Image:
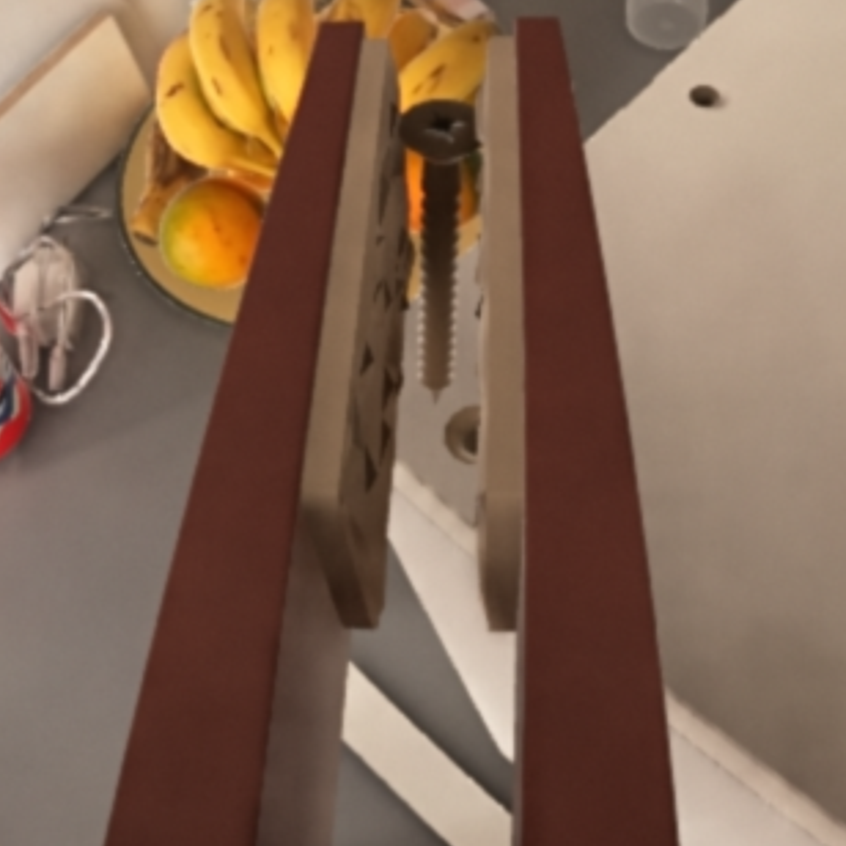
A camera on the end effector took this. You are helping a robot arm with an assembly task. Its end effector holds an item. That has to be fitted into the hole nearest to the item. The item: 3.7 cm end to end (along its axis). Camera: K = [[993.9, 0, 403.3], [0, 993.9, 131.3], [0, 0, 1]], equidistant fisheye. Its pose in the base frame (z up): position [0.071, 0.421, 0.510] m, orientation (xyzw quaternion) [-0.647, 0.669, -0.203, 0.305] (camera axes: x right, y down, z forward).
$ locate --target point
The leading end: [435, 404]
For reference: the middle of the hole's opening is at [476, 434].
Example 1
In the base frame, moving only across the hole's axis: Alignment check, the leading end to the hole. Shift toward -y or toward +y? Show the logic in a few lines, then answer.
Move to the right ≈ 3.6 mm, along [0.20, -0.98, 0.00]
Move away from the viewer ≈ 1.7 mm, along [0.98, 0.20, 0.00]
y: 3.6 × -0.98 + 1.7 × 0.2 = -3.2 mm
Answer: -y

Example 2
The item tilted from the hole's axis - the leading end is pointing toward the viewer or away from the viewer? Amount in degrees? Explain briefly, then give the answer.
Leading end at [435, 404]
30 mm back along its center line: [441, 187]
If it were straight, that would be at [390, 236]
The difference has a component of 42.1 px away from the viewer
At about 9.65 px/mm, that's 42.1 / 9.65 = 4.4 mm
Its upper end leans asin(4.4 / 30) = 8° that way, so its leading end points toward the viewer
Answer: 8° toward

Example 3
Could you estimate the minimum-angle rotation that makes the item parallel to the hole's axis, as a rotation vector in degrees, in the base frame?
[-8, -10, 0]

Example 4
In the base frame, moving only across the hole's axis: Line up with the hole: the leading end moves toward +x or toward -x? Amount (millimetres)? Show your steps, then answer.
Move to the right ≈ 3.6 mm, along [0.20, -0.98, 0.00]
Move away from the viewer ≈ 1.7 mm, along [0.98, 0.20, 0.00]
x: 3.6 × 0.2 + 1.7 × 0.98 = 2.4 mm
Answer: 2.4 mm +x

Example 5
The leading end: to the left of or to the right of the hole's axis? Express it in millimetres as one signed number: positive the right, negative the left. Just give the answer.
-3.6

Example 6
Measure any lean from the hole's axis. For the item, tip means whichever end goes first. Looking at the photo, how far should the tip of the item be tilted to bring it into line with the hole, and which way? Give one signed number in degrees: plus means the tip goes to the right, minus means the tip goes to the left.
10°

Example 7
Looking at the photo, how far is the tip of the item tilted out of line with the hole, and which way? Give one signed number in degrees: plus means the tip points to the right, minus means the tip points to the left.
-10°

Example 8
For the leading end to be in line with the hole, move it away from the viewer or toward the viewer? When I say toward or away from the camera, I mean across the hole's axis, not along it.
away

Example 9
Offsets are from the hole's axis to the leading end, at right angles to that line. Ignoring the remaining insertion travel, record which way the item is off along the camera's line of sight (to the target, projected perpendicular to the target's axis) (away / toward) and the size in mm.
Toward, 1.7 mm

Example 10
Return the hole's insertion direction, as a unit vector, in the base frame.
[0.00, 0.00, -1.00]
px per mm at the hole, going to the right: 8.6
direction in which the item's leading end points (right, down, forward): [0.01, 0.79, 0.61]
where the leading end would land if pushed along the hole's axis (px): [448, 454]
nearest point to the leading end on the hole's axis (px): [465, 382]
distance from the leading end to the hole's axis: 4.0 mm
